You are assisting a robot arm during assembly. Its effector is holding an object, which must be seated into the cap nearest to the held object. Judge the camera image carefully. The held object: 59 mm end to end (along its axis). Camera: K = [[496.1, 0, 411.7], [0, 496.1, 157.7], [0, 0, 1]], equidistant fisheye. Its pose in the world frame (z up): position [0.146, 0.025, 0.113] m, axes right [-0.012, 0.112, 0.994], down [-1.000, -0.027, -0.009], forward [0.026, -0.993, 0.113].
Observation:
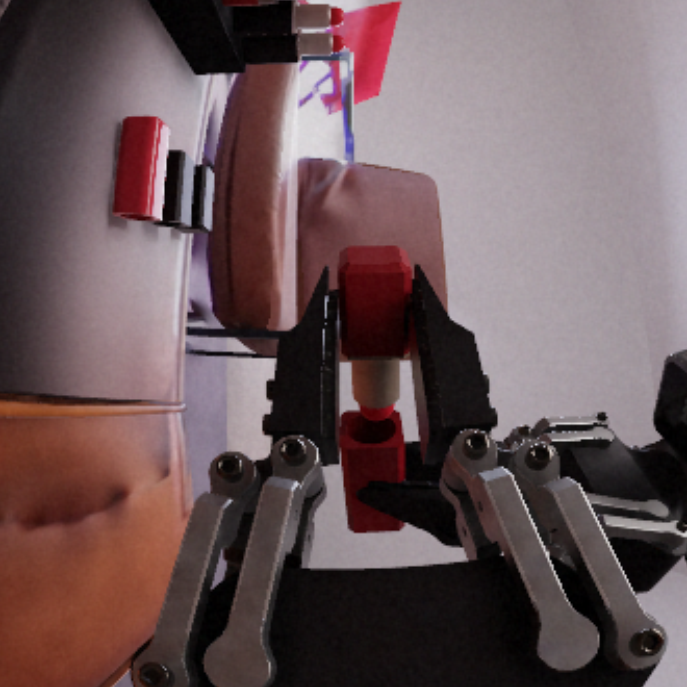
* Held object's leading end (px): (377, 416)
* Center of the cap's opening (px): (371, 428)
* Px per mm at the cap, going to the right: 3.0
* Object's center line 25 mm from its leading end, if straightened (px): (375, 355)
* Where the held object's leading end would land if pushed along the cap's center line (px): (377, 420)
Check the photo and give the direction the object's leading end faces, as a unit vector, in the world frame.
[-0.99, -0.17, 0.00]
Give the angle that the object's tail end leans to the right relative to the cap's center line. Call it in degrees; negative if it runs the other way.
0
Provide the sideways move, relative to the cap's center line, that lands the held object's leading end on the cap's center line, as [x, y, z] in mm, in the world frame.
[-0.7, 4.1, -2.2]
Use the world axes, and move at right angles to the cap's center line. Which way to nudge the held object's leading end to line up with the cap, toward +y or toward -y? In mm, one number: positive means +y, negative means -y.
4.1
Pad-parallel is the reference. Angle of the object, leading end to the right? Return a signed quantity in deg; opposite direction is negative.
0
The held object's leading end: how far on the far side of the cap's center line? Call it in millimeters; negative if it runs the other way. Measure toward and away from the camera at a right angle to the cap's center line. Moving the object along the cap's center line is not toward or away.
4.3
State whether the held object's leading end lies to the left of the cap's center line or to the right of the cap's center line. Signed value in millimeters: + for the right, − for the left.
2.1
